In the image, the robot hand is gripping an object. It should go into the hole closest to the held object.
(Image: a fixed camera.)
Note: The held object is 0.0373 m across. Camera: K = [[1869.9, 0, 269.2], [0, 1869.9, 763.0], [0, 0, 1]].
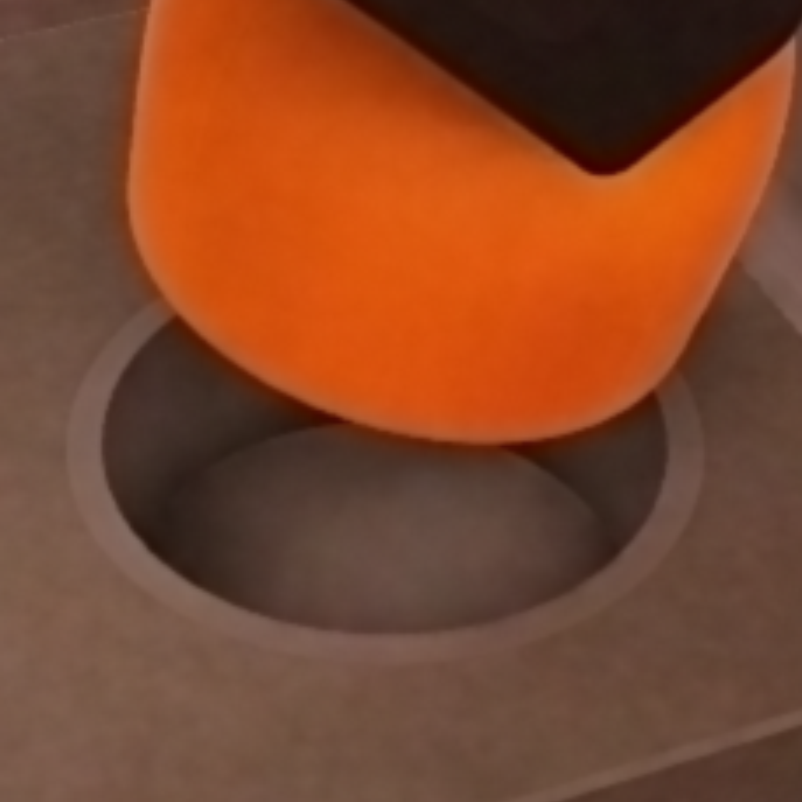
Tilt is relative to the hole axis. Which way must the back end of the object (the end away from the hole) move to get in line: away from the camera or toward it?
Away from the camera

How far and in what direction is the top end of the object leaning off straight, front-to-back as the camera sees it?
4° toward the camera

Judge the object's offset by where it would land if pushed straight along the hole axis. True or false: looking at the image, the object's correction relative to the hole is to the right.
False

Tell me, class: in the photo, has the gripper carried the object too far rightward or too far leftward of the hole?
It has carried it too far rightward.

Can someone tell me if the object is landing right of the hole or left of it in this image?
It's landing right of it.

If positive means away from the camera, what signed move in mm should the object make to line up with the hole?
-4 mm

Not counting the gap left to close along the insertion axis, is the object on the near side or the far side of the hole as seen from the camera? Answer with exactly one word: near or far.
far

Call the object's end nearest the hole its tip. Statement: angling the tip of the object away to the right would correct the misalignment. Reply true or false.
true

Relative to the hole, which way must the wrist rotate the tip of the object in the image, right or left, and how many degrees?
Right, 11 degrees
